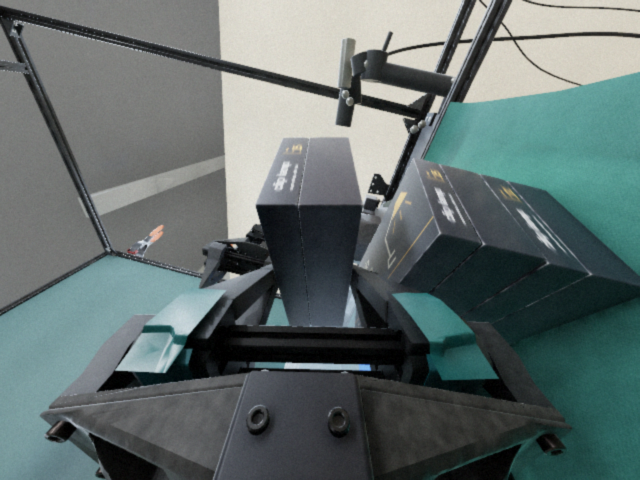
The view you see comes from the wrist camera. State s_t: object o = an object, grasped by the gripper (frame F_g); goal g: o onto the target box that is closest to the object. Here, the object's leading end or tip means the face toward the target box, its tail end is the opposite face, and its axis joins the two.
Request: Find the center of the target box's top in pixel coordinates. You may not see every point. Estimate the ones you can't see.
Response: [380, 257]
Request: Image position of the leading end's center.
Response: [345, 242]
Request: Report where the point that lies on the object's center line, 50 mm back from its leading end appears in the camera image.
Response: [287, 241]
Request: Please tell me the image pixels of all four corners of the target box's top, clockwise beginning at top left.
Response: [413, 156], [439, 232], [353, 338], [358, 266]
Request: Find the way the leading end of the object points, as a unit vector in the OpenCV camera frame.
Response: [1.00, 0.01, -0.03]
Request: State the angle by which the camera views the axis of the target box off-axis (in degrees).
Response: 73.8 degrees
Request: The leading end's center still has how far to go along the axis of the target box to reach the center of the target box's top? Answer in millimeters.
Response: 32 mm
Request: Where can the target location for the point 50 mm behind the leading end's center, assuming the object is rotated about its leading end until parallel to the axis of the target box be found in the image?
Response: [289, 227]
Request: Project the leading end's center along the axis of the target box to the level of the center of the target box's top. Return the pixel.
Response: [381, 251]
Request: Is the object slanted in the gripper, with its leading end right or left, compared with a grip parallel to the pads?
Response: right
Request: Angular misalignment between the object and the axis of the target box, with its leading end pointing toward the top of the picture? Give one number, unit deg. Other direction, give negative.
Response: 14.0
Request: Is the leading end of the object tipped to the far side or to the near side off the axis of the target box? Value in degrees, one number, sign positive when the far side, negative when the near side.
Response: -0.6
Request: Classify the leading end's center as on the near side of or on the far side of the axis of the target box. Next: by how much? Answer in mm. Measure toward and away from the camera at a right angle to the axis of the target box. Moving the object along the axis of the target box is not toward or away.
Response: Can't tell exactly from this view: probably between 7 mm to the near side and 6 mm to the far side. I'd look again from closer, or from another side.
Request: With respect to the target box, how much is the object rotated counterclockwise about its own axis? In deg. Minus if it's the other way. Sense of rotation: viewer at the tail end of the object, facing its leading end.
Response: -0.4
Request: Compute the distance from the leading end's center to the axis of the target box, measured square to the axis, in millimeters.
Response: 5 mm
